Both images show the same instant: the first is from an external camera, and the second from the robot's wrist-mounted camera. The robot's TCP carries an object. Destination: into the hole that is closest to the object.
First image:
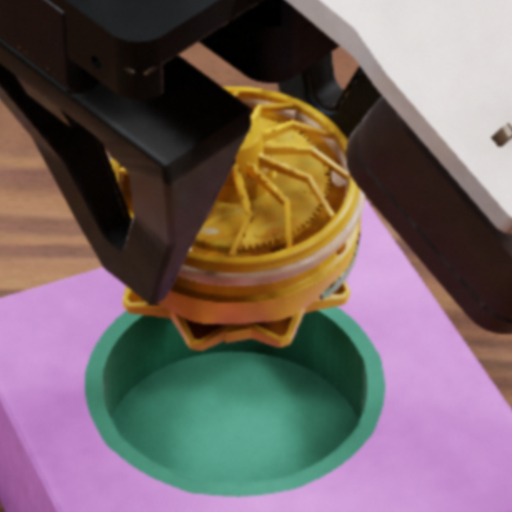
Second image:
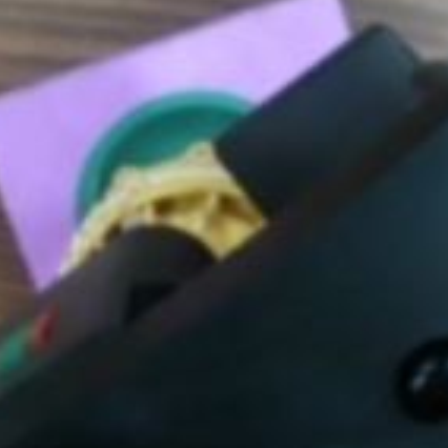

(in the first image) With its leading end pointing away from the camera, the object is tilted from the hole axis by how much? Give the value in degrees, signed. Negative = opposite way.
+3

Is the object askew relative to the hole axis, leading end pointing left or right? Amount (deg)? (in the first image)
0°

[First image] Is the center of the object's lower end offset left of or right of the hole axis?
left

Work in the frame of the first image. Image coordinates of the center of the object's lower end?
[233, 259]

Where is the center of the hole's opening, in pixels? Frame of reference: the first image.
[235, 382]

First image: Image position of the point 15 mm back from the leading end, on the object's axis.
[233, 207]

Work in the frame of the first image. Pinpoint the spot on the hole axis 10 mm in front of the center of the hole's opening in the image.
[235, 349]

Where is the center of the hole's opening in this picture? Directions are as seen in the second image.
[199, 214]

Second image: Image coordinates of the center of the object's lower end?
[198, 261]

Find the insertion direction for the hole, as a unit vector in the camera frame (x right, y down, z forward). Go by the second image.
[0.03, -0.08, 1.00]

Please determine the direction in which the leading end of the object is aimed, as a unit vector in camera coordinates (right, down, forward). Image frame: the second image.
[0.03, -0.13, 0.99]

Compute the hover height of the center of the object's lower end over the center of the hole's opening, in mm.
36.1

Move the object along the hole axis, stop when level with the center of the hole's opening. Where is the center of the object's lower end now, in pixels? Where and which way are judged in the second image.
[196, 215]

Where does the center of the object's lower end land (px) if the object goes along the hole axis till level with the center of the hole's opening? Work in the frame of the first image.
[232, 384]

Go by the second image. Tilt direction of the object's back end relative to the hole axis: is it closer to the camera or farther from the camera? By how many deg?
3° farther

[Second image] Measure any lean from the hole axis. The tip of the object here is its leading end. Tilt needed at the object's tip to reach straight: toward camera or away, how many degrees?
Away, 3°
